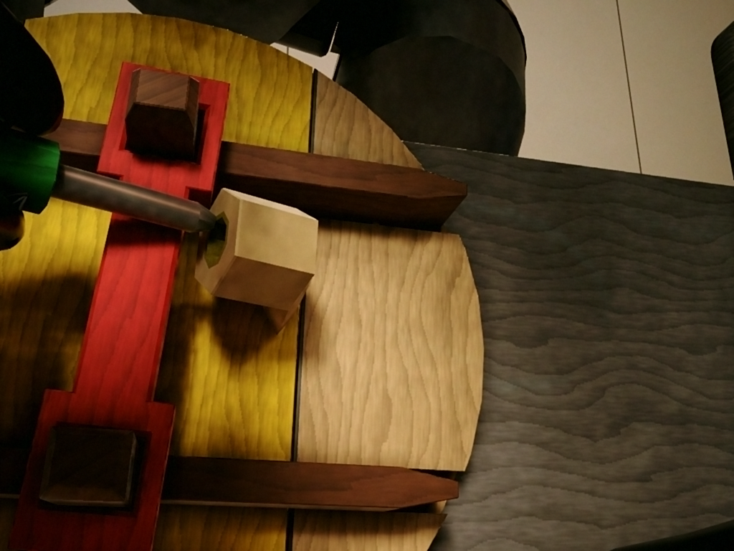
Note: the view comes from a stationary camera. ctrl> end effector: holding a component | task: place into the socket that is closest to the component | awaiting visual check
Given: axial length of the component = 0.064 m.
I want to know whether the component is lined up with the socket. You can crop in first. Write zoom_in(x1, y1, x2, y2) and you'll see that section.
zoom_in(90, 130, 250, 290)
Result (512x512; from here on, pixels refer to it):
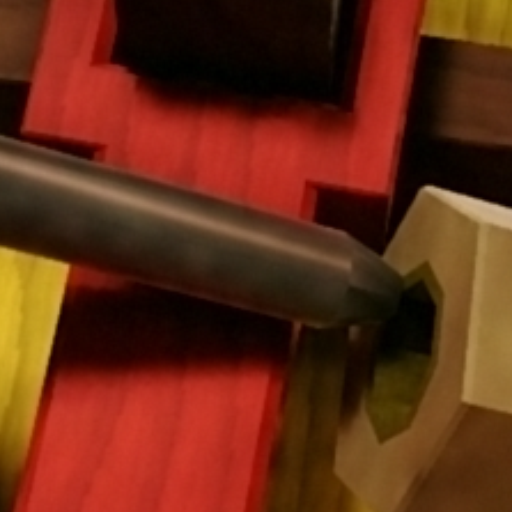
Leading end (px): (393, 296)
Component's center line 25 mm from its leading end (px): (68, 209)
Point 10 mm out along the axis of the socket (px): (276, 321)
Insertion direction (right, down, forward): [0.82, 0.20, 0.54]
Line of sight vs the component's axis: 69.1 degrees
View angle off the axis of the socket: 69.3 degrees
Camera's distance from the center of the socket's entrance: 18.2 cm
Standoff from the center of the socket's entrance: 0.4 mm
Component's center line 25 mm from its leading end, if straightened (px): (66, 213)
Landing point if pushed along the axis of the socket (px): (397, 297)
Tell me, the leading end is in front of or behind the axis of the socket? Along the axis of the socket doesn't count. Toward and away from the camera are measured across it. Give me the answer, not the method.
Behind
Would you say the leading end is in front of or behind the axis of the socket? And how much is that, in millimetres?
Behind, 4.0 mm
